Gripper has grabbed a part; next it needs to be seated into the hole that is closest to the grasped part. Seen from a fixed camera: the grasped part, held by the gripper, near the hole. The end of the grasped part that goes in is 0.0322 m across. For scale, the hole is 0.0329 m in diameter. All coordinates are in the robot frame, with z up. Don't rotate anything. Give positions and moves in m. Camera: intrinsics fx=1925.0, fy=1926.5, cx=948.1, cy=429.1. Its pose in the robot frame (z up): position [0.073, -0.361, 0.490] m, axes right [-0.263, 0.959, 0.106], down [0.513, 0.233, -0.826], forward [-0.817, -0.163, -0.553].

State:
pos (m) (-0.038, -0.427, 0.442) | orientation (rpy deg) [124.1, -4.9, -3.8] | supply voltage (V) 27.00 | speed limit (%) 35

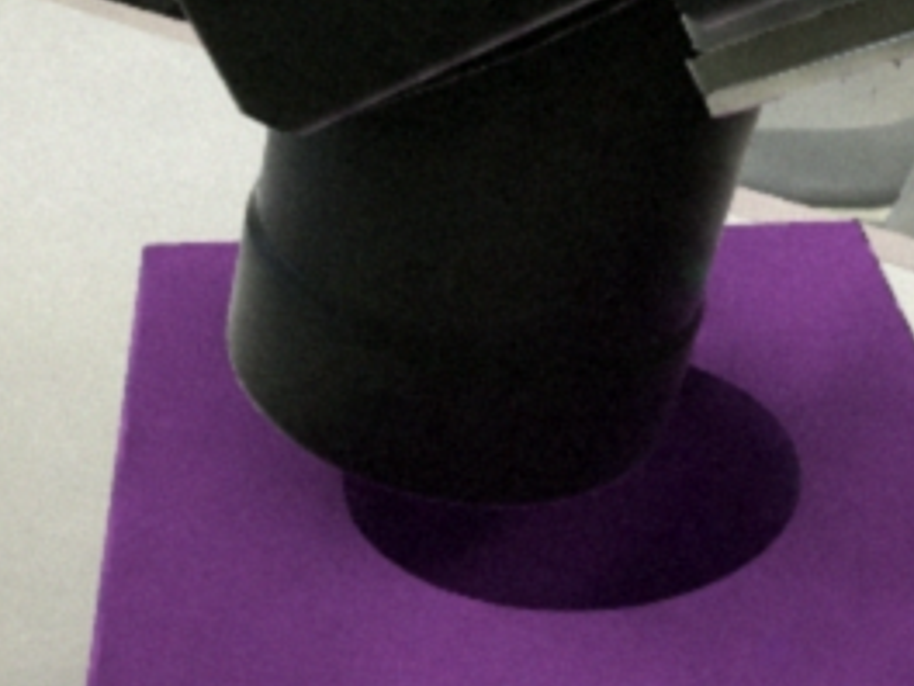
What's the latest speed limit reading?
35%
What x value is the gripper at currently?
-0.038 m
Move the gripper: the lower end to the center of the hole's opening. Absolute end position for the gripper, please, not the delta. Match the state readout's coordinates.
(-0.036, -0.416, 0.439)
